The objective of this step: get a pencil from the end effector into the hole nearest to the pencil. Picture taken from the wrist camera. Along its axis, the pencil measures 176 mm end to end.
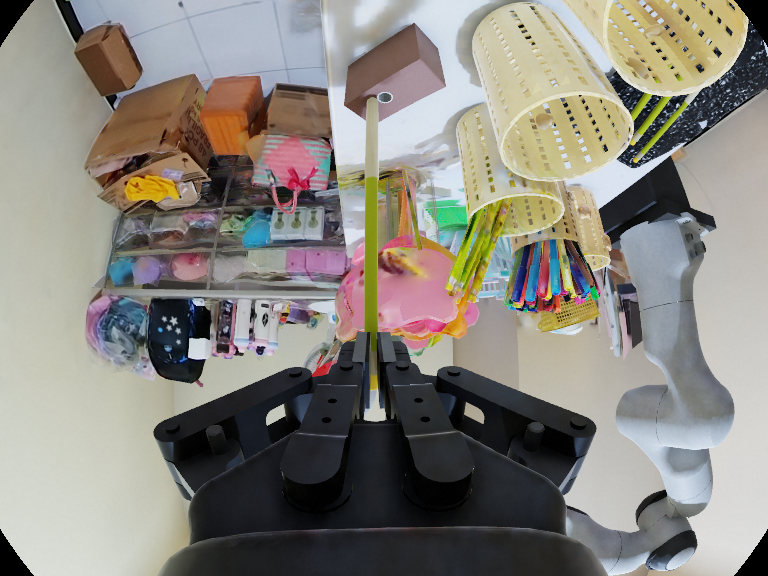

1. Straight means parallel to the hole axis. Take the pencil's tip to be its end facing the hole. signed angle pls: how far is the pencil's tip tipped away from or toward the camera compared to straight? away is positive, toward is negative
-4°
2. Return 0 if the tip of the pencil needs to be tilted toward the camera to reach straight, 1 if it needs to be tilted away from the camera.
1
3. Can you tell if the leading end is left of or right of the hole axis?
left
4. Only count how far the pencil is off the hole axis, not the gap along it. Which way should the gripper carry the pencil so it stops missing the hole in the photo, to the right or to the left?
It should carry it to the right.
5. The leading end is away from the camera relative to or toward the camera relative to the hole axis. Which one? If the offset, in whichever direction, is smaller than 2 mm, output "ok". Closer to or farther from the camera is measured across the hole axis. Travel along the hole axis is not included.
ok
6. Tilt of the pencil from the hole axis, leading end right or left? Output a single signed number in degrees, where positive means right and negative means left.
0
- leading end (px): (372, 99)
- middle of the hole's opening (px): (385, 97)
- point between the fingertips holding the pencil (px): (373, 355)
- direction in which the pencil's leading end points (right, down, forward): [-0.01, -0.99, 0.17]
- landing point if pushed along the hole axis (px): (372, 97)
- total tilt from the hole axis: 4°
